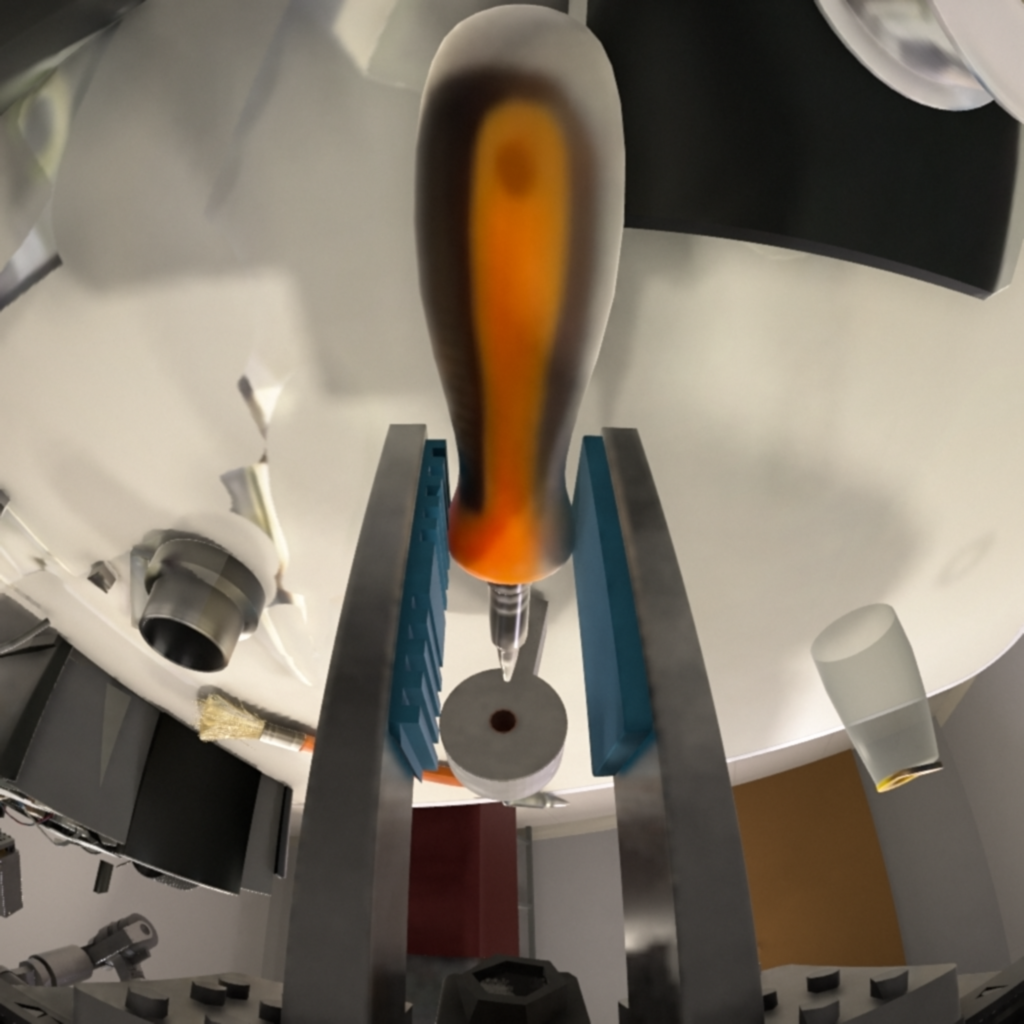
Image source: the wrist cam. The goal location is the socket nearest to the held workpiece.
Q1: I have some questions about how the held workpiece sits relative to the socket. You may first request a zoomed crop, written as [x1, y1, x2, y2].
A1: [430, 600, 650, 820]
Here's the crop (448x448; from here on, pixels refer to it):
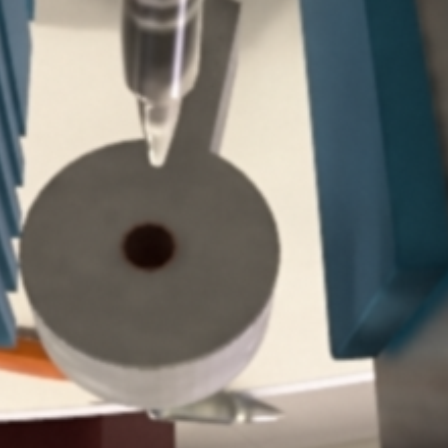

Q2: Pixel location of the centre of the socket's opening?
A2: (149,246)

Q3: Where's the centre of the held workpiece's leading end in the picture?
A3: (157,160)

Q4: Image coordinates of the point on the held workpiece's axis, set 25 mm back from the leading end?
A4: (160,24)

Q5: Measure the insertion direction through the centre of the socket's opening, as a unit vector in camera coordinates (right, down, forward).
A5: [0.01, 0.74, 0.67]

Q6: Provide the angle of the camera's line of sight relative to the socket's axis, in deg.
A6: 25°

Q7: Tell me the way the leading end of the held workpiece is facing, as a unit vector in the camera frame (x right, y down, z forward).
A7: [-0.02, 0.77, 0.64]

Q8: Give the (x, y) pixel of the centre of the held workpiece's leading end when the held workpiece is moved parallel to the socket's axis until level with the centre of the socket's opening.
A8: (161,278)

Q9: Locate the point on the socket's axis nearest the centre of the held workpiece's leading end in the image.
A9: (141,122)

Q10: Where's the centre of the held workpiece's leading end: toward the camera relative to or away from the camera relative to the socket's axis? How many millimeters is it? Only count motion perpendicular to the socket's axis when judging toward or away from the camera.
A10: toward, 5.3 mm

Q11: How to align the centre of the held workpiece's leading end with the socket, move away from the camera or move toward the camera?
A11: away

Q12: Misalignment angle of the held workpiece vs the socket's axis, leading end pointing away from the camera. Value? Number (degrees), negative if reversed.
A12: -3

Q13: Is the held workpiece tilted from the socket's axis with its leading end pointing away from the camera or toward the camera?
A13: toward
